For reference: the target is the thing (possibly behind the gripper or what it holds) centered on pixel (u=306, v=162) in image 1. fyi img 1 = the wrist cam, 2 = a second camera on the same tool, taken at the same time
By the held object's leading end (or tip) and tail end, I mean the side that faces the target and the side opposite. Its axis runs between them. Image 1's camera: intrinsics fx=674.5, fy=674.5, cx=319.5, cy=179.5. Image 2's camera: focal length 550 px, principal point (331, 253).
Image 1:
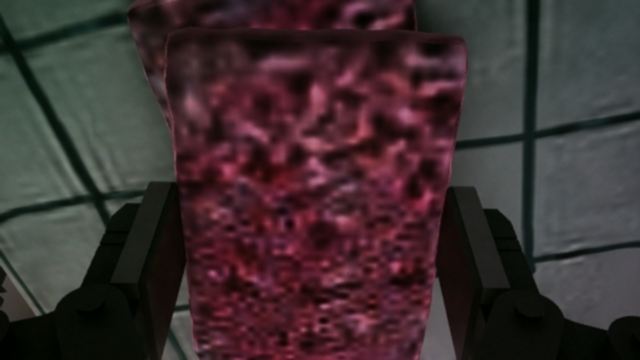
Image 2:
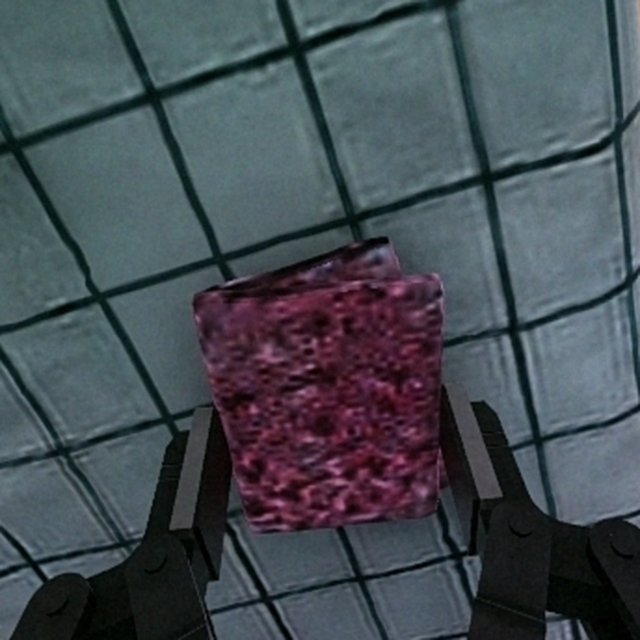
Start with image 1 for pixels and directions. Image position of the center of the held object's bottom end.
(311, 215)
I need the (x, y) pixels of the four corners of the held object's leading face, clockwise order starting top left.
(161, 21), (468, 29), (419, 355), (196, 351)
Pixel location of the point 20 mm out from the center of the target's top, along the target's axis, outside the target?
(306, 219)
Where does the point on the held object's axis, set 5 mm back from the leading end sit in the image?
(311, 228)
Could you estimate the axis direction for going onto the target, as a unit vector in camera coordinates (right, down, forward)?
[-0.01, -0.65, 0.76]
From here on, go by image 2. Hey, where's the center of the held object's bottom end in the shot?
(332, 414)
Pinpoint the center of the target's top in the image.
(336, 403)
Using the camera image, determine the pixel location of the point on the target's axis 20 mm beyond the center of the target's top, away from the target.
(339, 450)
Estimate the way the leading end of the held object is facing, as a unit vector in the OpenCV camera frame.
[-0.05, -0.52, 0.85]
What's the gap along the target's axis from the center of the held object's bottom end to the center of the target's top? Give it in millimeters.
12 mm
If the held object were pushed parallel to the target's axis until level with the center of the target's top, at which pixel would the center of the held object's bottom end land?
(331, 387)
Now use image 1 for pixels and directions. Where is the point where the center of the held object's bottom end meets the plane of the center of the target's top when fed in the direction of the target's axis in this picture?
(311, 181)
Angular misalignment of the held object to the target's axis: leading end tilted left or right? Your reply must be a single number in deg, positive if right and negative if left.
+1
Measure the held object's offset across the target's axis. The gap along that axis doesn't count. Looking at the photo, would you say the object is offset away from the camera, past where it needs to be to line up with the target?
Yes
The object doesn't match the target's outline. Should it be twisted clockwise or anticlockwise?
anticlockwise
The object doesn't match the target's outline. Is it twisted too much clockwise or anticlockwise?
clockwise
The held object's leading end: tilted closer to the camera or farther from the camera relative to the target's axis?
Farther
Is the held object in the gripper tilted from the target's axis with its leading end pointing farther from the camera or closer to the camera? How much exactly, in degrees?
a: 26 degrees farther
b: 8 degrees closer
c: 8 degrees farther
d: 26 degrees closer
c
